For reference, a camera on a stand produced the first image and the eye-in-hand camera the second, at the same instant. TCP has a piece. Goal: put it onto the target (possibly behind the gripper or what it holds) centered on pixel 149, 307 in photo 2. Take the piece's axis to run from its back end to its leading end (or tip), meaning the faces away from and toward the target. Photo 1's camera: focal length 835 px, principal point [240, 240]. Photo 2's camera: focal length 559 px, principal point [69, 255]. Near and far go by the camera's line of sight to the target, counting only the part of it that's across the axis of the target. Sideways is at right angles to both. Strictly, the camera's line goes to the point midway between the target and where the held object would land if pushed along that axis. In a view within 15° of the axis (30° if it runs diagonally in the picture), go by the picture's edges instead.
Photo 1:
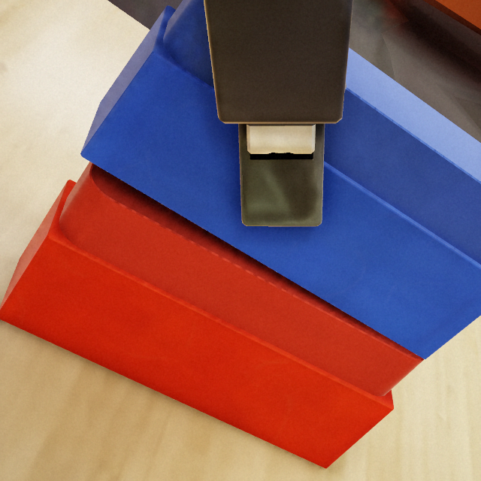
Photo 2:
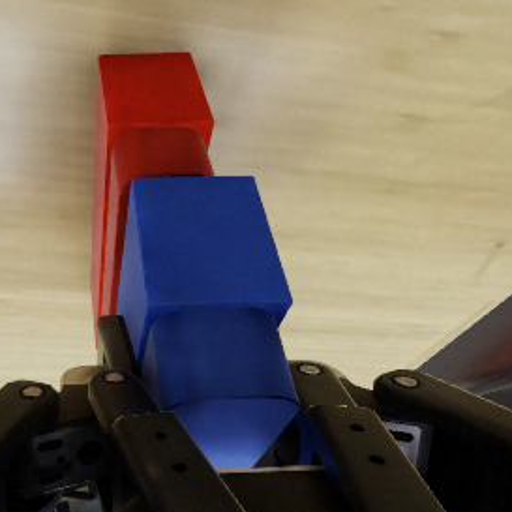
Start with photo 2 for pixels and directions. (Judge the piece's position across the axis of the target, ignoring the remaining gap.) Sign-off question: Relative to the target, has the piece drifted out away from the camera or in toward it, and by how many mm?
In toward the camera, 3 mm

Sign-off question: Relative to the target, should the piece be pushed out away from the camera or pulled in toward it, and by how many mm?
Out away from the camera, 3 mm

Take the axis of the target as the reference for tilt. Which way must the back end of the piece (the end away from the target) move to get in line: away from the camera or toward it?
Toward it

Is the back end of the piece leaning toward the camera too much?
No

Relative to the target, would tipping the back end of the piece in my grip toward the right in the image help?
Yes

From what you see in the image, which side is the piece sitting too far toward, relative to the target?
The right
